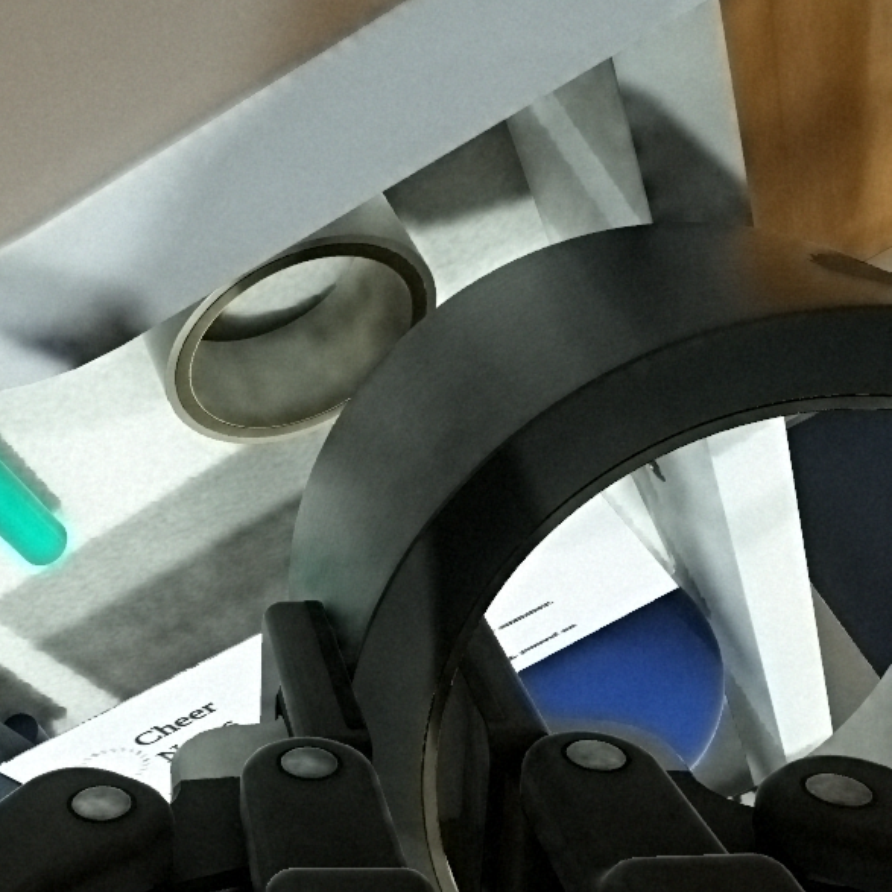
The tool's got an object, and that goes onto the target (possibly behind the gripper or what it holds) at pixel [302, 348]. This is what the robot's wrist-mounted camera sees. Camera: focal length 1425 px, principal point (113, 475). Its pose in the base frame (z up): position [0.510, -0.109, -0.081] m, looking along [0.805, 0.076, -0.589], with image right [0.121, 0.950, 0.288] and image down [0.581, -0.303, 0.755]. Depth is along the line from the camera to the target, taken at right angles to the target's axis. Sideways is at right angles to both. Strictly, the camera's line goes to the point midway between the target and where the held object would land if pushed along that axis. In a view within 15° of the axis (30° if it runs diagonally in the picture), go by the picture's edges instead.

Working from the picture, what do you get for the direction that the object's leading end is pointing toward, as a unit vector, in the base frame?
[0.56, 0.18, -0.81]
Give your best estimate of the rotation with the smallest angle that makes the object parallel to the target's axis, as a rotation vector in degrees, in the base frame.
[-11, 34, 0]
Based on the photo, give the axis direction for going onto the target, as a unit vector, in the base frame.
[0.00, 0.00, -1.00]
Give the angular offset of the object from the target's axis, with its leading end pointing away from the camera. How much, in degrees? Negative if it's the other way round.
36
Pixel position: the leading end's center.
(643, 573)
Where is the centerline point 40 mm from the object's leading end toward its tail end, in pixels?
(767, 719)
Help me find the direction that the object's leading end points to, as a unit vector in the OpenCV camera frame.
[0.00, -0.34, 0.94]
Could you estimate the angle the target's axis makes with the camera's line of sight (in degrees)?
52°
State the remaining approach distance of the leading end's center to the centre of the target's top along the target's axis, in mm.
63.0 mm
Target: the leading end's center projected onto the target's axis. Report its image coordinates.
(466, 662)
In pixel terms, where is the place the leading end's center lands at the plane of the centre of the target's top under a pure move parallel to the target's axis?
(447, 266)
